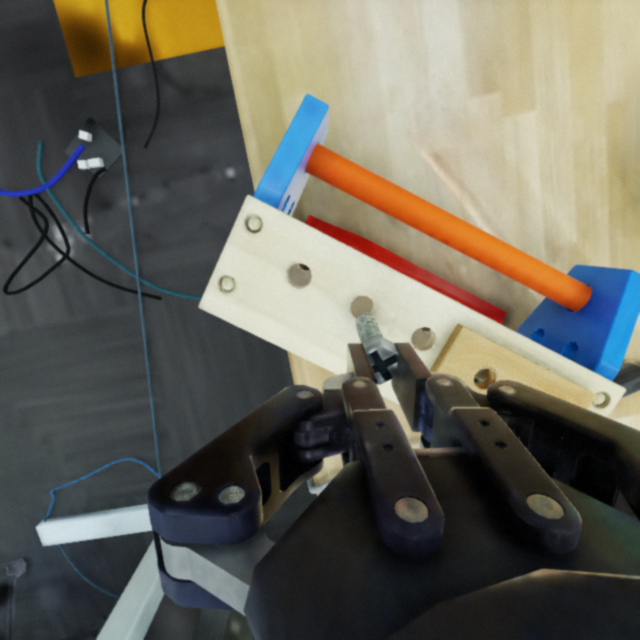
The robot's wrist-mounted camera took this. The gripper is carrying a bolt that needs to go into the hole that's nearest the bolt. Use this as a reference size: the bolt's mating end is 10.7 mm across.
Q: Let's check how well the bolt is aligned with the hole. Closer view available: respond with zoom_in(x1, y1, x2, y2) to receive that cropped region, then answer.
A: zoom_in(300, 270, 400, 370)
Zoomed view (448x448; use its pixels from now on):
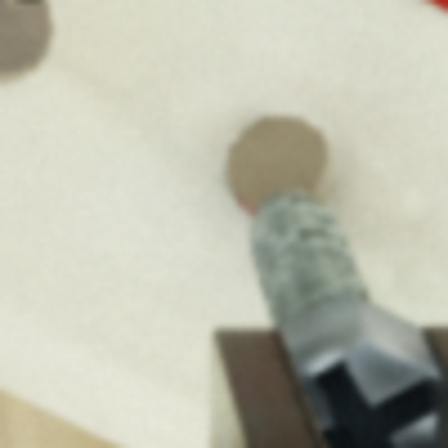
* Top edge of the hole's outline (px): [282, 116]
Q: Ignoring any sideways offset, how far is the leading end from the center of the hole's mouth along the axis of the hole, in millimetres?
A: Unclear from nearly end-on: about 0 to 15 mm. A side view would settle it.
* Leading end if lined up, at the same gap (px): [289, 185]
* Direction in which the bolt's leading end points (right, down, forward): [-0.04, -0.41, 0.91]
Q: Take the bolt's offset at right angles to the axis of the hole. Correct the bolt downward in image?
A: No
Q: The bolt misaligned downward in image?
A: Yes
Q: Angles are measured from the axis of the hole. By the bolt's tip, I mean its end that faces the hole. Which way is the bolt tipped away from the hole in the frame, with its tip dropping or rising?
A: rising
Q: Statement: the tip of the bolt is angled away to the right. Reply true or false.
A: false
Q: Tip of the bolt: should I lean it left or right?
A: Right.
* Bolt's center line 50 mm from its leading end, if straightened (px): [339, 321]
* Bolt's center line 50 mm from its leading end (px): [359, 423]
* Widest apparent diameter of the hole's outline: 111 px
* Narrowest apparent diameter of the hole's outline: 106 px
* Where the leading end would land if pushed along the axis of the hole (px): [279, 197]
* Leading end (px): [286, 213]
